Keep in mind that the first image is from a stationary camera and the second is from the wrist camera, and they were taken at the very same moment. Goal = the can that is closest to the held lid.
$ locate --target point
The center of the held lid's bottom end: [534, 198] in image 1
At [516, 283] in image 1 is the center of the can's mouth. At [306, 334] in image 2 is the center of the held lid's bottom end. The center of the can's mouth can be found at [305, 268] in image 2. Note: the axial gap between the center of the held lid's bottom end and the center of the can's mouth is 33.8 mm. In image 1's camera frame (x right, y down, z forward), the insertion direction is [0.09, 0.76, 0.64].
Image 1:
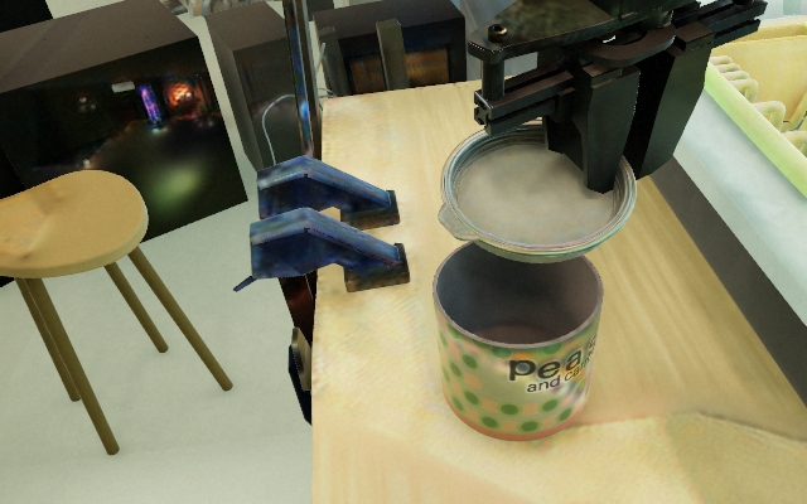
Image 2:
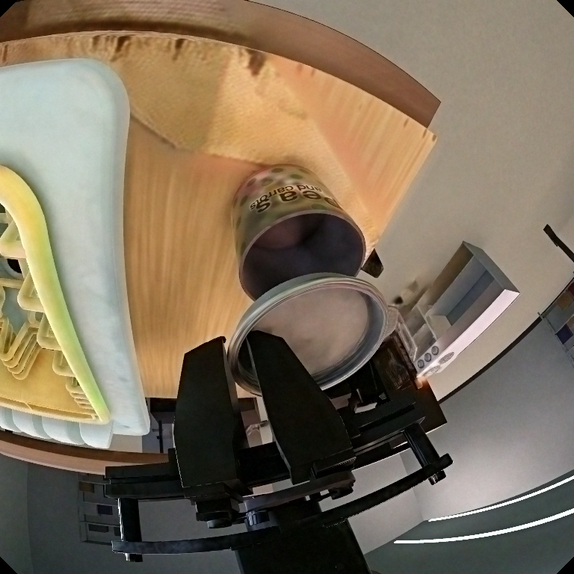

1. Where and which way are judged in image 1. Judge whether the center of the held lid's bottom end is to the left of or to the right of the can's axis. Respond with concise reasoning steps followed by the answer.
Leading end at [534, 198], can at [516, 283]
Gap along the axis ≈ 33.8 mm
Pushed straight in, it lands at [531, 270]
Its miss has a component of 14.3 px to the right
Scale that way ≈ 2.69 px/mm
Offset = 14.3 / 2.69 = 5.3 mm
Answer: Right
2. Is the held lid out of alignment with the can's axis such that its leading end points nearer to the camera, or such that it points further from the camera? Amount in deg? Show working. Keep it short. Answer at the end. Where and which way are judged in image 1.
Leading end at [534, 198]
10 mm back along its center line: [536, 177]
If it were straight, that would be at [535, 174]
The difference has a component of 2.8 px nearer to the camera
At about 1.65 px/mm, that's 2.8 / 1.65 = 1.7 mm
Its tail end leans asin(1.7 / 10) = 10° that way, so its leading end points further from the camera
Answer: Further, 10°
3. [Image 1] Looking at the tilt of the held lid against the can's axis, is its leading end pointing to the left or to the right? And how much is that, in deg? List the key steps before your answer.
Leading end at [534, 198]
10 mm back along its center line: [536, 177]
If it were straight, that would be at [535, 174]
The difference has a component of 1.2 px to the right
At about 3.02 px/mm, that's 1.2 / 3.02 = 0.4 mm
Its tail end leans asin(0.4 / 10) = 2° that way, so its leading end points to the left
Answer: Left, 2°
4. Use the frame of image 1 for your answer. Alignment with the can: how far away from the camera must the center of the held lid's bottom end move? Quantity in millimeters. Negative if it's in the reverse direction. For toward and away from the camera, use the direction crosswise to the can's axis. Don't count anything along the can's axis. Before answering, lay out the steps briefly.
Image 1: leading end at [534, 198], can at [516, 283]
Image 2: leading end at [306, 334], can at [305, 268]
Let g be the gap along the axis, d the offset away from image 1's camera, and s the offset to the right in image 1
s ≈ 5.3 mm
In image 1 it looks 30.0 mm out along the axis: 0.73 g + 0.68 d - 0.01 s = 30.0
In image 2 it looks -9.5 mm across the axis (right is positive): -0.8 d - 0.6 s = -9.5
Solving: g = 33.8 mm, d = 7.9 mm
Answer: -7.9
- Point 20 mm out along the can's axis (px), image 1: [517, 242]
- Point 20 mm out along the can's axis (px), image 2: [318, 299]
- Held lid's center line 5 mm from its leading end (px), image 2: [311, 343]
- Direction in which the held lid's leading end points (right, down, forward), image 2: [-0.28, -0.57, 0.77]
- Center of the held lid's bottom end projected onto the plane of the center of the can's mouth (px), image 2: [287, 276]
